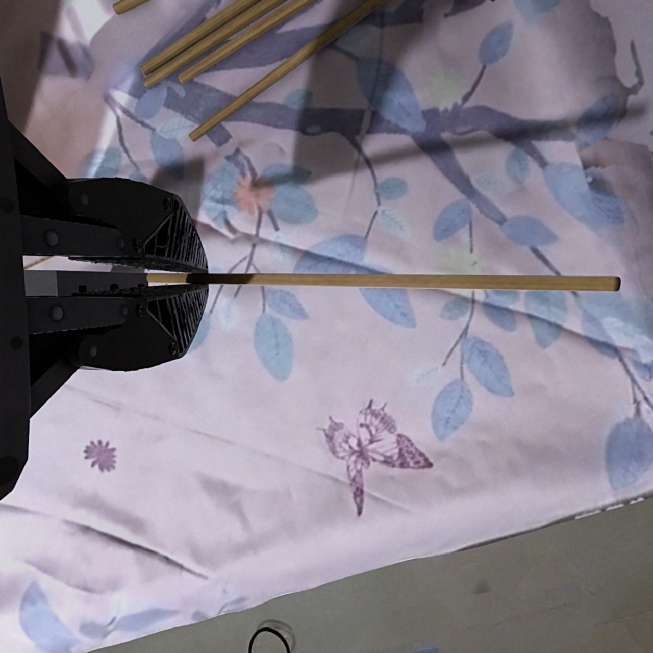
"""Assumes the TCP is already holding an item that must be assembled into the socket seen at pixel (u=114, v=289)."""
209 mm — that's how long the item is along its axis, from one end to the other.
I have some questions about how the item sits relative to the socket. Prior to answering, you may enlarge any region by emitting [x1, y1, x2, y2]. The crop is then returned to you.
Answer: [60, 200, 210, 350]
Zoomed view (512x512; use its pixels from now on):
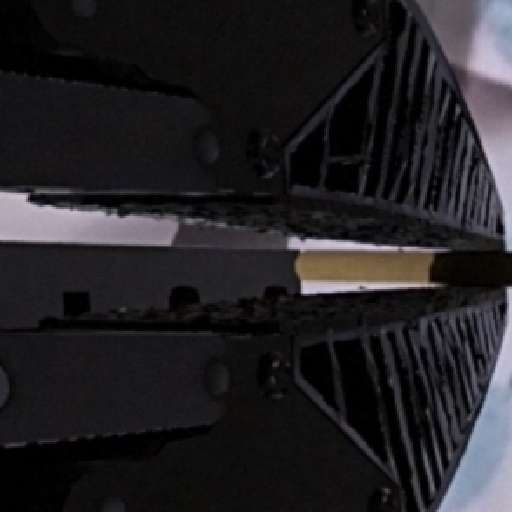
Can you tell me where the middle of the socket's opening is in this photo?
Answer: (184,303)
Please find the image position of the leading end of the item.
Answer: (304,266)
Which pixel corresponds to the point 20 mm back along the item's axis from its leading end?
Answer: (417,268)
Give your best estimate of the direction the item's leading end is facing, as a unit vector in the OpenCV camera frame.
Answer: [-0.96, -0.04, 0.27]
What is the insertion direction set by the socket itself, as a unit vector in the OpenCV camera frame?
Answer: [-0.94, -0.05, 0.33]
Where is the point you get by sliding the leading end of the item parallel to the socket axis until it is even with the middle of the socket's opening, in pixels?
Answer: (149,263)
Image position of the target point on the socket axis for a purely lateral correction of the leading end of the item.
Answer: (336,308)
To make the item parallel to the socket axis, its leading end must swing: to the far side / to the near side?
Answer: far side
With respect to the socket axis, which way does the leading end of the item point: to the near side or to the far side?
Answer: near side
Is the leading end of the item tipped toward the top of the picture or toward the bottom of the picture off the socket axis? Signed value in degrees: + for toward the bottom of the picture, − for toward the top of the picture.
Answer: +0.3
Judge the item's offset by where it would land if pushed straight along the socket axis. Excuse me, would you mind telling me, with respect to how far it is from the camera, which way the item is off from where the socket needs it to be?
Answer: Too near the camera
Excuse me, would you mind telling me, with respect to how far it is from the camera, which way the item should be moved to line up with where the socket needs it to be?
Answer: Farther from the camera
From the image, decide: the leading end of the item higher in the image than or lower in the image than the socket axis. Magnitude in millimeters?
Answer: 6 mm higher
